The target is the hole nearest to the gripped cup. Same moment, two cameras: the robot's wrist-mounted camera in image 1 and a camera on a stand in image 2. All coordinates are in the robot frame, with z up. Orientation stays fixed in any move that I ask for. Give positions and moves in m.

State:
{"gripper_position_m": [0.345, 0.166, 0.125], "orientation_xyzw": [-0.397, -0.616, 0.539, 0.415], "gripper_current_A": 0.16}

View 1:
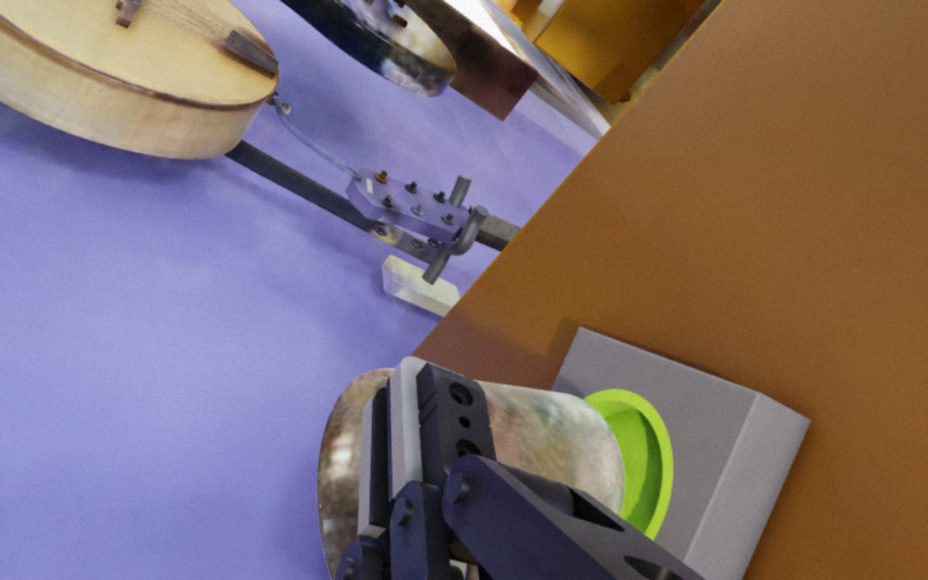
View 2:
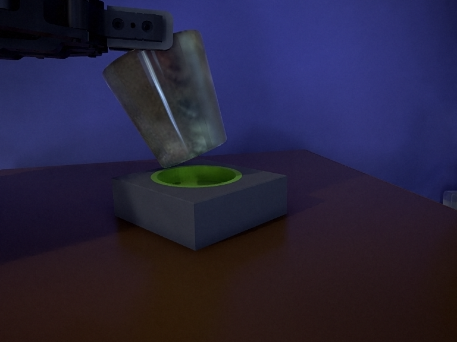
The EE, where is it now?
[0.345, 0.166, 0.125]
